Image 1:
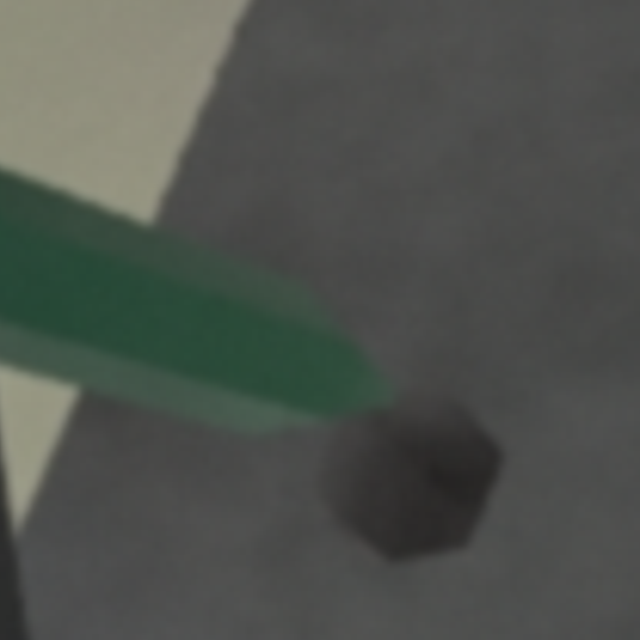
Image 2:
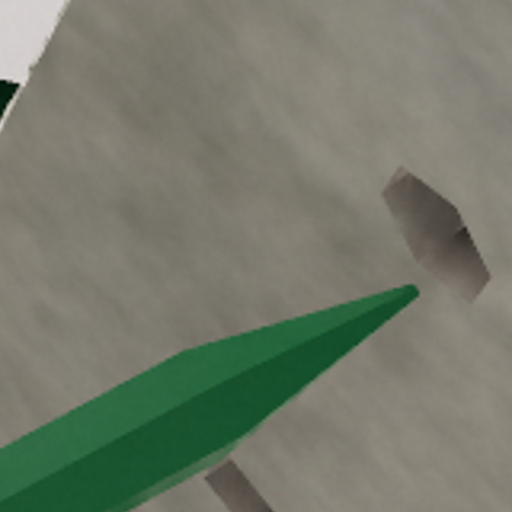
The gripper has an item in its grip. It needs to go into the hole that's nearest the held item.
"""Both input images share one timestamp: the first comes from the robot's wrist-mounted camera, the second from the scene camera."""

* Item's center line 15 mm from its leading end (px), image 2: (227, 392)
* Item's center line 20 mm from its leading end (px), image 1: (257, 353)
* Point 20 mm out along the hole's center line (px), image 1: (271, 352)

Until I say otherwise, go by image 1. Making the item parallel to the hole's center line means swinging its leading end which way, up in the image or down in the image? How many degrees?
11° down

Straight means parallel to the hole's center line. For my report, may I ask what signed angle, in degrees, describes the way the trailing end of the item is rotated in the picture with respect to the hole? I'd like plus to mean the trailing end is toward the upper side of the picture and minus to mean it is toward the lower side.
-11°
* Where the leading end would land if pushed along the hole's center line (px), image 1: (400, 408)
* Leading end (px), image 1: (387, 395)
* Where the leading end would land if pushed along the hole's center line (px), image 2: (440, 272)

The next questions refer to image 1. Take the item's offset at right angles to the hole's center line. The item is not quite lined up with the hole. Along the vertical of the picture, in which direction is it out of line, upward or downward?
Upward
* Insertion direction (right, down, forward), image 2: [0.73, -0.55, 0.40]
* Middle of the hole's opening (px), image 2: (436, 234)
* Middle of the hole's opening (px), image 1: (405, 474)
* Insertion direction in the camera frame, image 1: [0.37, 0.29, 0.88]
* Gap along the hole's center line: 2 mm
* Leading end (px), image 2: (414, 291)
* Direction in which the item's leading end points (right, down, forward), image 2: [0.73, -0.42, 0.55]
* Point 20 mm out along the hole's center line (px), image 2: (185, 416)

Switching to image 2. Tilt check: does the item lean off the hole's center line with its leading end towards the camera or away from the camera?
Away

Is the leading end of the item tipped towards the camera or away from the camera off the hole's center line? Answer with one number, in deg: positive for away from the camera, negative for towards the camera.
9

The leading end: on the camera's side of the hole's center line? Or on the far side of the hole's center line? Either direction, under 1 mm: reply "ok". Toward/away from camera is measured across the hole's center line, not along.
Far side

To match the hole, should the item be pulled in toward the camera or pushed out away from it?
Pulled in
